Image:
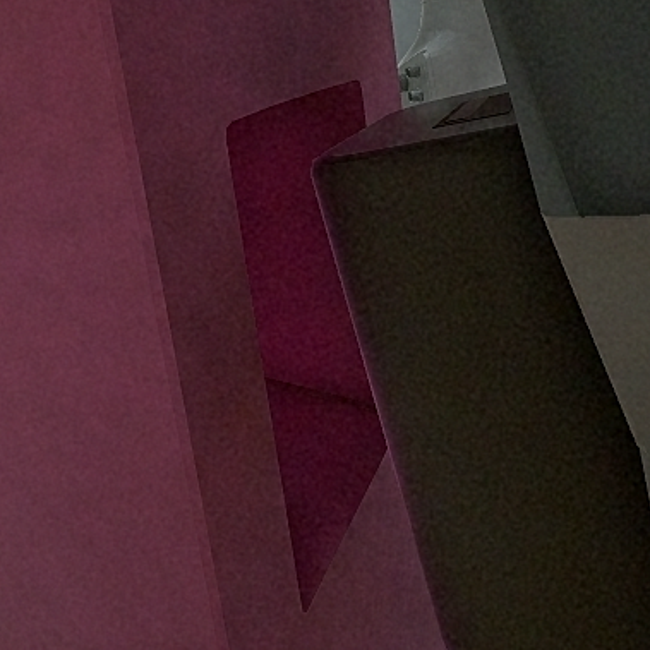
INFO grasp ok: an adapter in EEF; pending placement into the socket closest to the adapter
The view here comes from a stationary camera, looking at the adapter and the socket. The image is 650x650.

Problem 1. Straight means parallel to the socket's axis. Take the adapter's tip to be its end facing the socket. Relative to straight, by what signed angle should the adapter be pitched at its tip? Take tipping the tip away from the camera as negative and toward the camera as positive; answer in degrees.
+2.6°

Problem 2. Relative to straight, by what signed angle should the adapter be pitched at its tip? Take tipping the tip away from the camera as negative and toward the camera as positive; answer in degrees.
+2.6°

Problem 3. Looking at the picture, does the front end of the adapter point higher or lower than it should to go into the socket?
lower

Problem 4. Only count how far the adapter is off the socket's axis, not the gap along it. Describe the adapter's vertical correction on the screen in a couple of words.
Move it up

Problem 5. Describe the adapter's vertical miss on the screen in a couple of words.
Too far down

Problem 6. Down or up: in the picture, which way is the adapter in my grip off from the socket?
down
